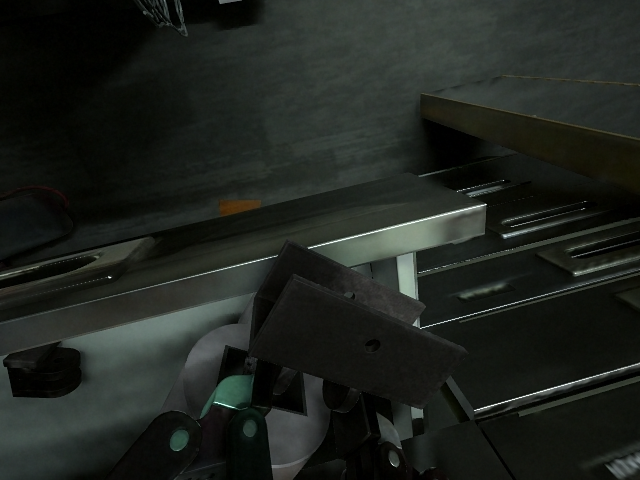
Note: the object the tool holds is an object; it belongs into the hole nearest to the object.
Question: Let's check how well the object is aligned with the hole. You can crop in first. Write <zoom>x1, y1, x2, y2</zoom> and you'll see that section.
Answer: <zoom>170, 180, 470, 480</zoom>
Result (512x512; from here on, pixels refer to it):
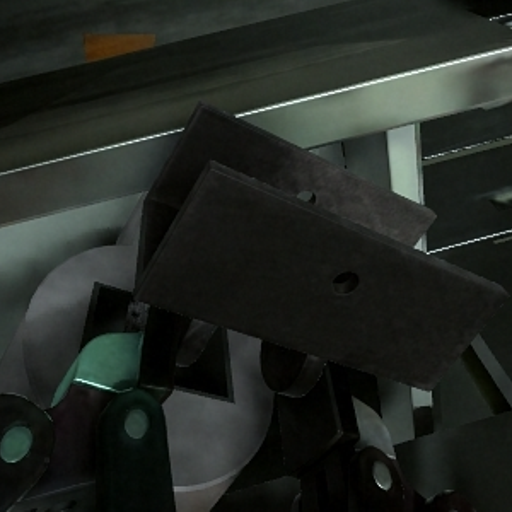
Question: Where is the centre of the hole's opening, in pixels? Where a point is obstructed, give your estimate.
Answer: (161, 339)
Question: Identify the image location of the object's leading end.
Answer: (219, 360)
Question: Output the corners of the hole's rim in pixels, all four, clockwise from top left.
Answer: (99, 286), (221, 321), (228, 398), (84, 363)
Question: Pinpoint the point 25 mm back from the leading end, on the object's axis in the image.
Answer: (267, 287)
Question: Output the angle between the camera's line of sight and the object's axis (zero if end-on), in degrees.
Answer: 51
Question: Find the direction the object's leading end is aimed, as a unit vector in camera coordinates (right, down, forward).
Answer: [-0.49, 0.84, 0.22]
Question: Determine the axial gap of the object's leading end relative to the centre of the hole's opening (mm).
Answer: 19
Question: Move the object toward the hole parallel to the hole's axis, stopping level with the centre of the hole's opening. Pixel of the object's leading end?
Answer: (186, 407)
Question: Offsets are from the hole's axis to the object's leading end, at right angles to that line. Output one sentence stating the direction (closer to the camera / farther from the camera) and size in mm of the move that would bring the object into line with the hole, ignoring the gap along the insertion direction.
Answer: Move it 13 mm farther from the camera.
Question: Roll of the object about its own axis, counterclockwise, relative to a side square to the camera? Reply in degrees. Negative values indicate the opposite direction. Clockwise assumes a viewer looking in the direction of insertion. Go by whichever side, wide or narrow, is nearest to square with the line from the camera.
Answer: 32
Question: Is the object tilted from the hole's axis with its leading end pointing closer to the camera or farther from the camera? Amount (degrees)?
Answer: 3 degrees closer
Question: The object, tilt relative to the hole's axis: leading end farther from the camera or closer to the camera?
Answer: Closer
